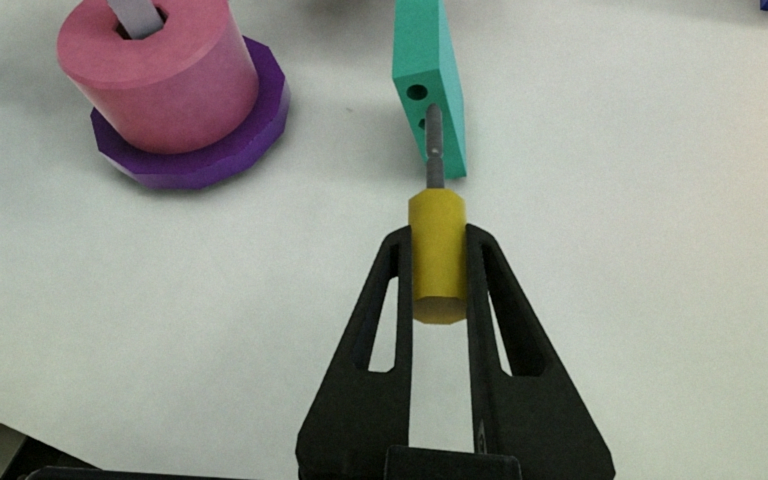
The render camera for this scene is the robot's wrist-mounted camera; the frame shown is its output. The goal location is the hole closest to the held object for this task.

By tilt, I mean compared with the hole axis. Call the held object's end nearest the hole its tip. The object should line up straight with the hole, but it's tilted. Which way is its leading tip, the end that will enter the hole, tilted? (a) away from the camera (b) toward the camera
a
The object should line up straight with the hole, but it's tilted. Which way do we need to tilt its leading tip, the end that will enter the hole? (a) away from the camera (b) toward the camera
b
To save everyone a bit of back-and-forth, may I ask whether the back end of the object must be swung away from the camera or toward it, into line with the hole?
Away
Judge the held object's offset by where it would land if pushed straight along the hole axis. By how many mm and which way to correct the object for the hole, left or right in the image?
6.0 mm left
